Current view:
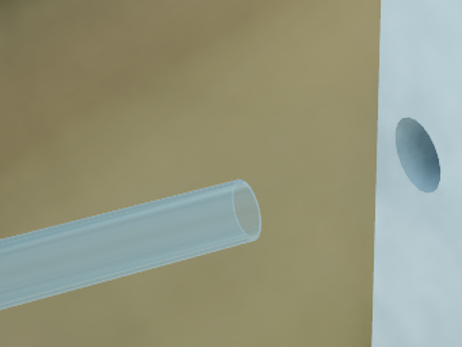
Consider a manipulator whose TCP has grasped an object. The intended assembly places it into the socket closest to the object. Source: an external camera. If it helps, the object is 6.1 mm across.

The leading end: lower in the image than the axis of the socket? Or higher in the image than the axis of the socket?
higher
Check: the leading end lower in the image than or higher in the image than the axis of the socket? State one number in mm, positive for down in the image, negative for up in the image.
-0.9
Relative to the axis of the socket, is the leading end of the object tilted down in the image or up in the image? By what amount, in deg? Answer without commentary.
down, 5 deg
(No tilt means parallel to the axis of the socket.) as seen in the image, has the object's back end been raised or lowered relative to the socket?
it's been raised.
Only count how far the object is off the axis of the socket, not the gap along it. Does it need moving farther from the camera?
No.
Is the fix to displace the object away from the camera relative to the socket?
No
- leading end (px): [246, 210]
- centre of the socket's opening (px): [417, 155]
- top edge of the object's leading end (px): [237, 179]
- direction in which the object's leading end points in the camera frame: [0.80, -0.21, 0.56]
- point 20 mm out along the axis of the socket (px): [245, 220]
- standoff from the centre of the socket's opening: 18.8 mm
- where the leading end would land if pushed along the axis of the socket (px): [406, 149]
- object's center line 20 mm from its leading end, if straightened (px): [56, 281]
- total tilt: 6 deg
